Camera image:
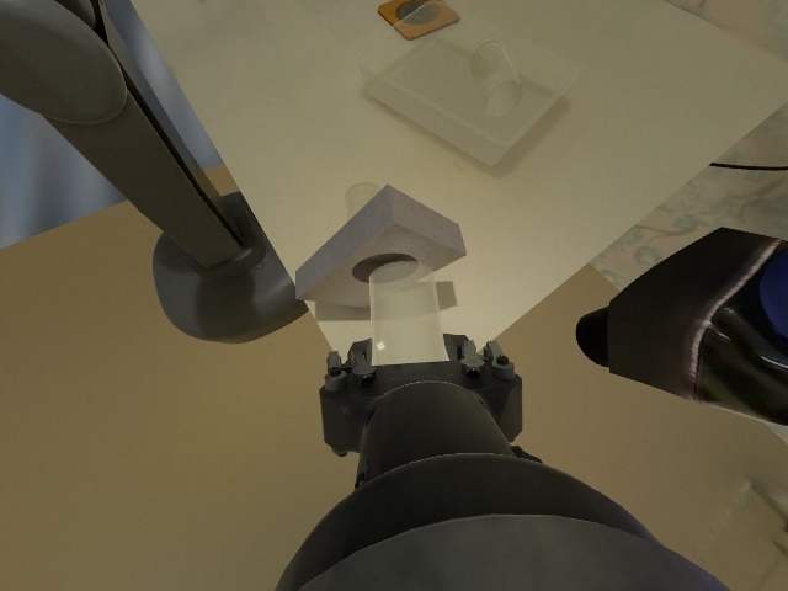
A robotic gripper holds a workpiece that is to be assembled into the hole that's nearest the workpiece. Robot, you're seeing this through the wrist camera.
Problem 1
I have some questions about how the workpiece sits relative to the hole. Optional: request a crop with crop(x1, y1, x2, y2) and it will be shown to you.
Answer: crop(330, 240, 510, 420)
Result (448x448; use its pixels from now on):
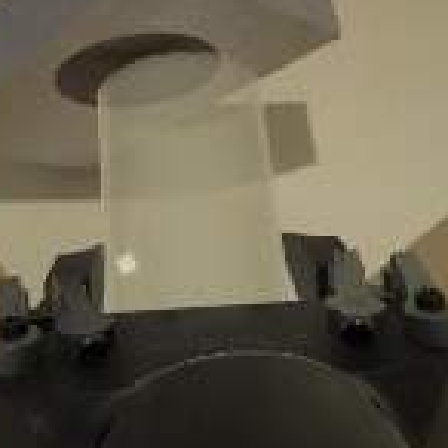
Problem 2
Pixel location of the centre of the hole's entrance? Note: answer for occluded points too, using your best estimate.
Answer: x=138, y=74
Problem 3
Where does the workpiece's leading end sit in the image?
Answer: x=178, y=93
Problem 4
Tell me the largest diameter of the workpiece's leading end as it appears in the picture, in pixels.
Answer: 163 px
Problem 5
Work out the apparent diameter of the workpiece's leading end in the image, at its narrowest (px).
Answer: 74 px
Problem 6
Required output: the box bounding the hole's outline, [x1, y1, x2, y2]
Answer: [54, 32, 220, 108]
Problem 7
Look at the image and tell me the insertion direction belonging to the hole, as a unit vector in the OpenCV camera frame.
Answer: [-0.15, -0.93, 0.33]
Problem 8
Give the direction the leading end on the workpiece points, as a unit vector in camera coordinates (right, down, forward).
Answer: [-0.07, -0.92, 0.39]
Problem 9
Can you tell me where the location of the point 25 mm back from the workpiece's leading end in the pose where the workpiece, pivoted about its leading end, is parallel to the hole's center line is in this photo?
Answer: x=189, y=154
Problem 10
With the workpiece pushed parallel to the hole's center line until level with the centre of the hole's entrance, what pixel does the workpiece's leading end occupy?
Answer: x=173, y=65
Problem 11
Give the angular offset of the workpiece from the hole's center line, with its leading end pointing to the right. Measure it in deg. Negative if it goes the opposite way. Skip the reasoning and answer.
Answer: 4
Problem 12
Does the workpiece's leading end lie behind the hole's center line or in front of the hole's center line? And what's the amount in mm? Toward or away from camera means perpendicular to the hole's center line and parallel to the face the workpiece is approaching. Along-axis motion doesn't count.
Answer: Unclear from this view: somewhere between 8.0 mm in front and 5.0 mm behind. I'd look again from closer, or from another side.
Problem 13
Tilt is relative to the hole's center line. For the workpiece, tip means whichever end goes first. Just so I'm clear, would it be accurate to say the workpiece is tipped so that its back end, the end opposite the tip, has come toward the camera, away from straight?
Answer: Yes
